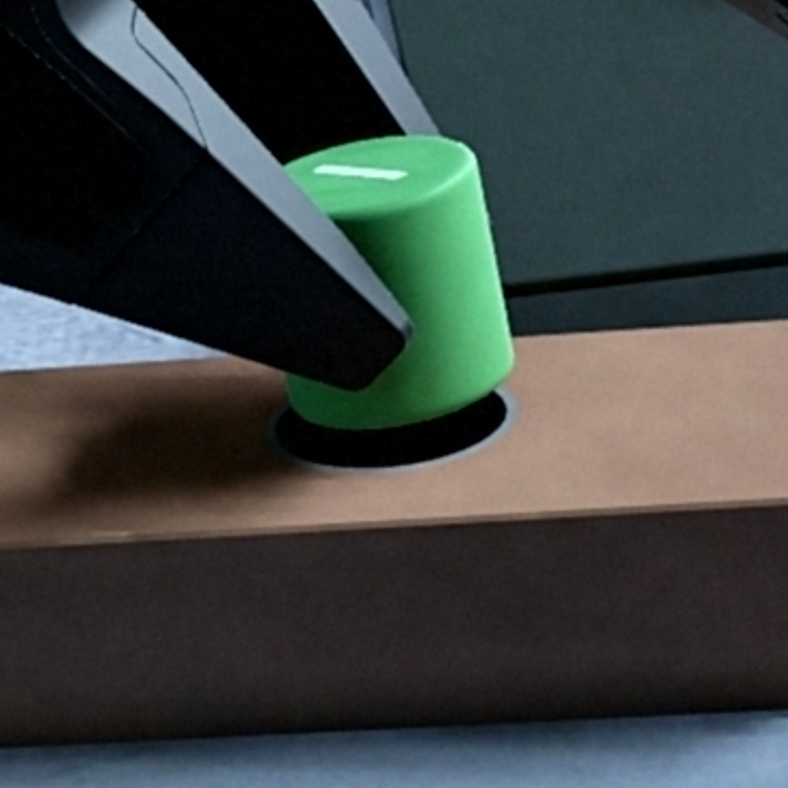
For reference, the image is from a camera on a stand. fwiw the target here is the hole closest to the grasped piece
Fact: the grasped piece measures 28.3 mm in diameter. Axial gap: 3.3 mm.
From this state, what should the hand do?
Tilt the grasped piece's tail end 5 degrees right, pivoting on its leading end. Shift the grasped piece 2 mm left and 2 mm toward the camera. Then slide it straight in.

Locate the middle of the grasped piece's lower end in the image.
x=403, y=386

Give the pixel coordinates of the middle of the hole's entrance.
x=390, y=420

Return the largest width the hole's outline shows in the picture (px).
234 px

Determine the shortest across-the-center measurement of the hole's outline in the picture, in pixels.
92 px

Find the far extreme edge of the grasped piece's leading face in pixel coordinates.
x=399, y=347

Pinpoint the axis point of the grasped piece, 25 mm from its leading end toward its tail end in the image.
x=364, y=199

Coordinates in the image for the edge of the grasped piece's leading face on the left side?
x=291, y=408

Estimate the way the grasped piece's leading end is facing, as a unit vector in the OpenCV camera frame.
[0.20, 0.90, 0.38]

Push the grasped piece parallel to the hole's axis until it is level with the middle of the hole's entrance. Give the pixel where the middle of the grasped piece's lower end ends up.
x=405, y=411
